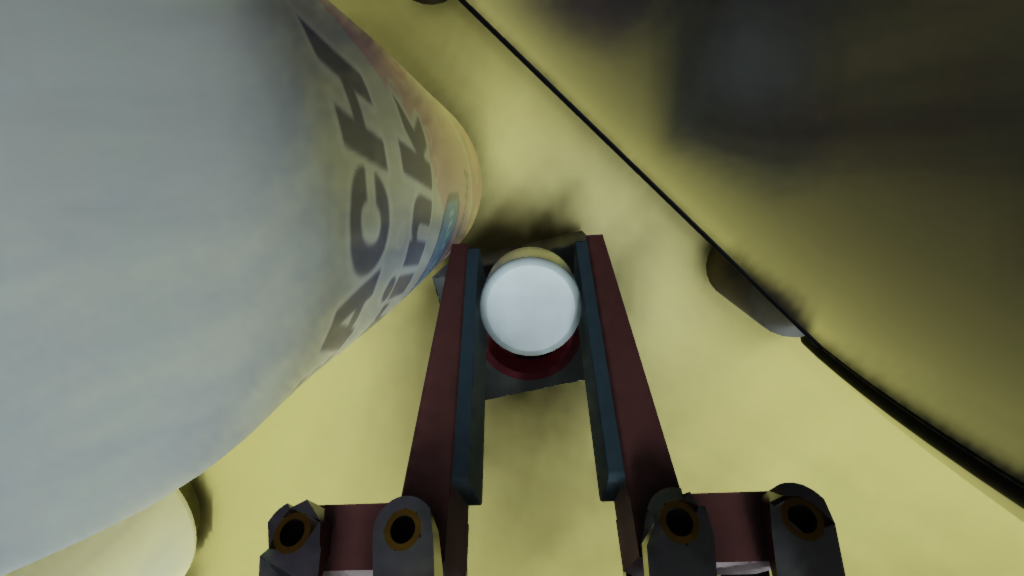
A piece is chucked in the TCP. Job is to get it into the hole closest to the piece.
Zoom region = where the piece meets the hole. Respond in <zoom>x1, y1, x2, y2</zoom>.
<zoom>340, 100, 660, 420</zoom>
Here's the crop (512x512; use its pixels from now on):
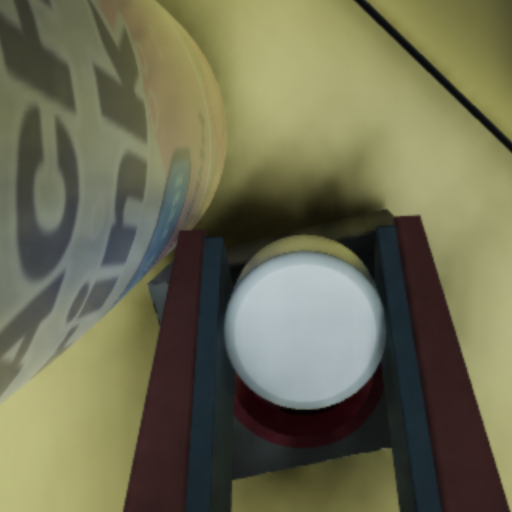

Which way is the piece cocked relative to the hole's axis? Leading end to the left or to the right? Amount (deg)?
0 deg

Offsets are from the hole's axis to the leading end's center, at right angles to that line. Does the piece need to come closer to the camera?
No.

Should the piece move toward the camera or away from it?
away
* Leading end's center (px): (304, 306)
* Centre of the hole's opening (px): (301, 370)
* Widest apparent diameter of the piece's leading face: 145 px
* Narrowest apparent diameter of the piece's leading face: 140 px
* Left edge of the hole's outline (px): (229, 367)
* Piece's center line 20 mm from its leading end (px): (304, 334)
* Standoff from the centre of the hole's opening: 17.5 mm
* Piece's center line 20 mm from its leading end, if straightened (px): (303, 338)
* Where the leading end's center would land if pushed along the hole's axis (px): (305, 286)
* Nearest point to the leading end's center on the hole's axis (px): (300, 401)
